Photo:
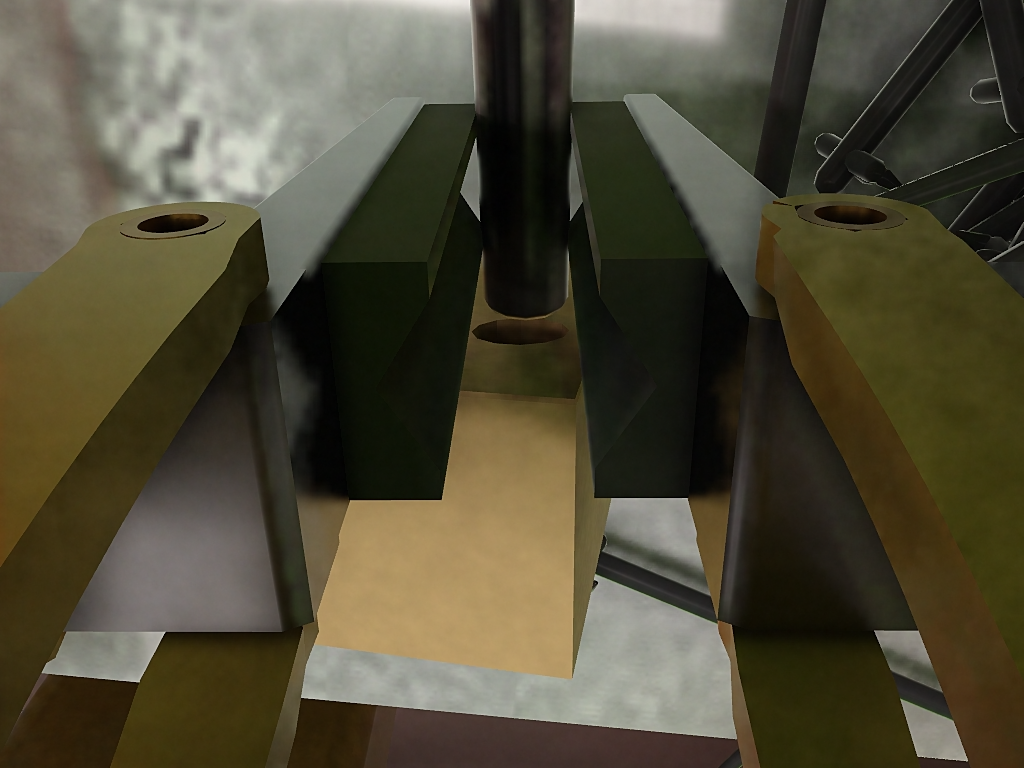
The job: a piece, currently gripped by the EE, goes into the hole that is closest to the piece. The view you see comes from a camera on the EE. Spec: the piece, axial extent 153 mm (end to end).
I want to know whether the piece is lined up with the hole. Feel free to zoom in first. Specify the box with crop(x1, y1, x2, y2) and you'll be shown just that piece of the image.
crop(350, 40, 730, 420)
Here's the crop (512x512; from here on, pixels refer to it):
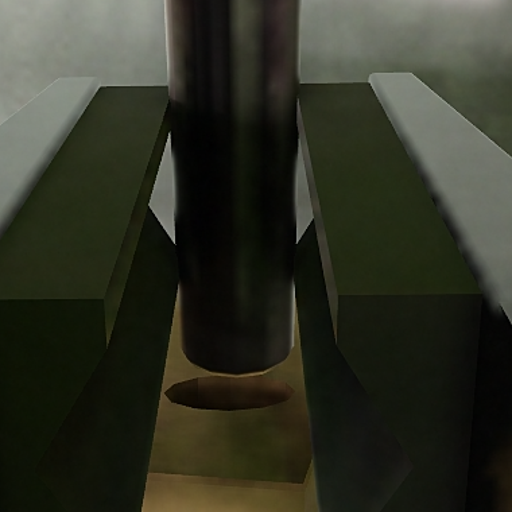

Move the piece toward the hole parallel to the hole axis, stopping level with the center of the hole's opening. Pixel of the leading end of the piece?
(237, 386)

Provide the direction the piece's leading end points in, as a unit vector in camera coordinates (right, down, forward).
[0.02, 0.78, 0.62]

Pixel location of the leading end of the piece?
(237, 357)

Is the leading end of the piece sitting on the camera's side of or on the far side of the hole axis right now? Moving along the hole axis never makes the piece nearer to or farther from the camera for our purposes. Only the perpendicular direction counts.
far side

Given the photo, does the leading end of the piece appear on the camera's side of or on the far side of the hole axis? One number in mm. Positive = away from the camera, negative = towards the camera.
1.7

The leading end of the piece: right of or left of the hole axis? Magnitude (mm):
0.9 mm right

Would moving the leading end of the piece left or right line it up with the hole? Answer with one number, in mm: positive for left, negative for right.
0.9

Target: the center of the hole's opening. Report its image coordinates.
(229, 392)

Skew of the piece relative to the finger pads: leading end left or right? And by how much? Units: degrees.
0.2 degrees left

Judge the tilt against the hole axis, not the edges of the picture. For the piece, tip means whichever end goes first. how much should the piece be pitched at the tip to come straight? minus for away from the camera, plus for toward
+14.8°

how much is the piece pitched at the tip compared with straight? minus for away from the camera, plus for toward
-14.8°

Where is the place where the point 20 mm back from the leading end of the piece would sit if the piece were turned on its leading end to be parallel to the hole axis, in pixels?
(235, 177)
